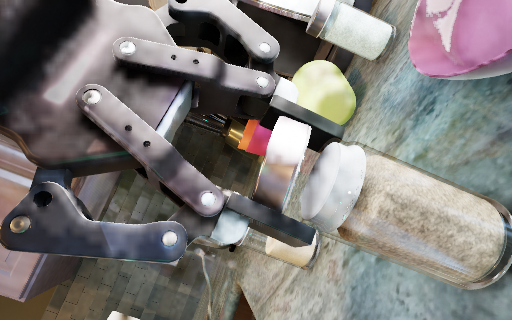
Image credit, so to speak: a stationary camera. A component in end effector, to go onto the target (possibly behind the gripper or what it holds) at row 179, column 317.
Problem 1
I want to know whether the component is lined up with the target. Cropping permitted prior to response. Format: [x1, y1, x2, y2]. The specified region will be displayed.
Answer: [210, 90, 400, 280]
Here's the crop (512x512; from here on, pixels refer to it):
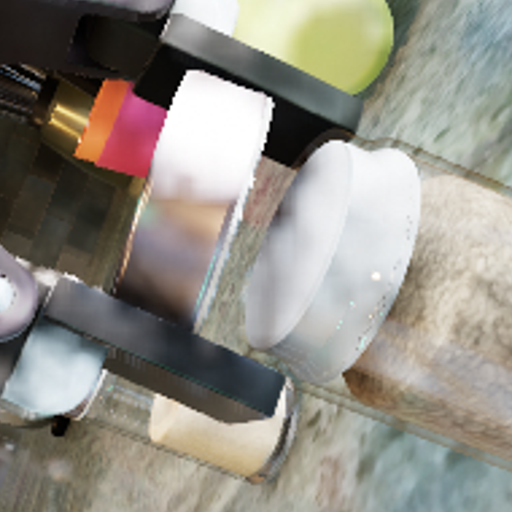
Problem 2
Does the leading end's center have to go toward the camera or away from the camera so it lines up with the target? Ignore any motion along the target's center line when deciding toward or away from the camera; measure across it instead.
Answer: Toward
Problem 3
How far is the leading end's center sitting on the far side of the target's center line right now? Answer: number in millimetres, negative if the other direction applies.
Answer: 2.7
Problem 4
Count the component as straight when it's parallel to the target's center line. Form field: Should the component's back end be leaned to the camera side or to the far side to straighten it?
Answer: The back end should be leaned 10° to the camera side.
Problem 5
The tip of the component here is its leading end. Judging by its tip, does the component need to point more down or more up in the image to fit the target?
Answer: down
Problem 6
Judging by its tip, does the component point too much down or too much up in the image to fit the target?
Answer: up
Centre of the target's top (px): (288, 241)
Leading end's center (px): (229, 227)
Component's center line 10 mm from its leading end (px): (172, 208)
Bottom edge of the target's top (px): (241, 355)
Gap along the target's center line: 9.3 mm
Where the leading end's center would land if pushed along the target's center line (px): (280, 248)
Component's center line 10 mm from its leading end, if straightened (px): (174, 205)
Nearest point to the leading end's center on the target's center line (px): (236, 220)
